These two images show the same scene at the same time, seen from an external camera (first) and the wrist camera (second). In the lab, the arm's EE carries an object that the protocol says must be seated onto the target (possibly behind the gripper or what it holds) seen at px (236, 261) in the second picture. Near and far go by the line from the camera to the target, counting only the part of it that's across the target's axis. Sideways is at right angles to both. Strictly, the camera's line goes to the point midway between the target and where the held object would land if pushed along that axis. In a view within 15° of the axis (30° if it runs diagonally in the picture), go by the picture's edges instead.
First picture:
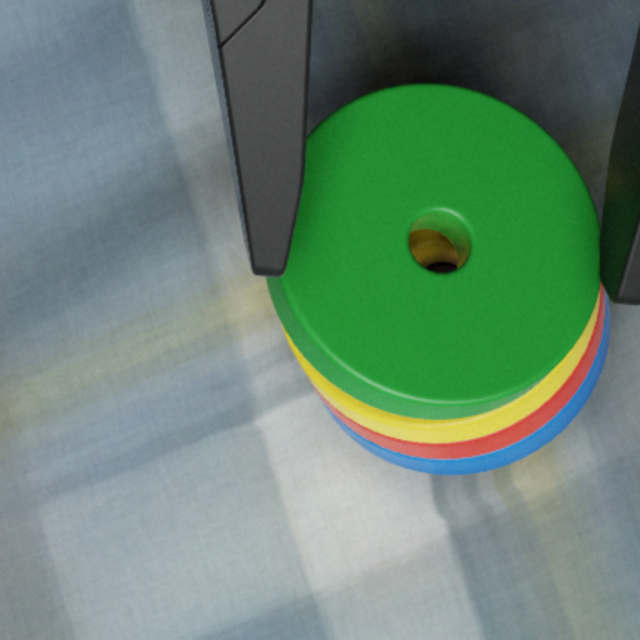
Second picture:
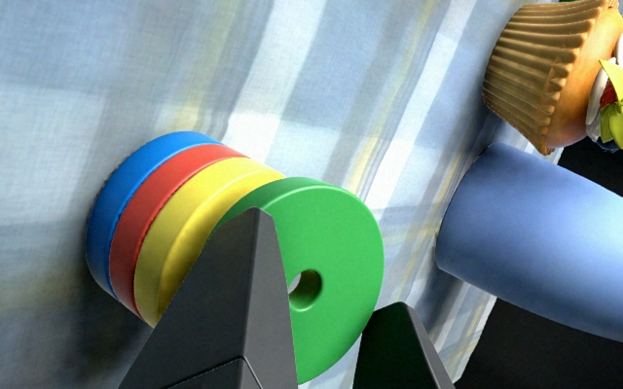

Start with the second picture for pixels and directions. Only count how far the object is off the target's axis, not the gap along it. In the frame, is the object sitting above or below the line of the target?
Above
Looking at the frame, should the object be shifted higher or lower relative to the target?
Lower
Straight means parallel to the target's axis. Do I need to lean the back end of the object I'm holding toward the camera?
No.
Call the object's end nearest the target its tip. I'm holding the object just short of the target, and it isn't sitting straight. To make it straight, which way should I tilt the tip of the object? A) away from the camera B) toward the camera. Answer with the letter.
B
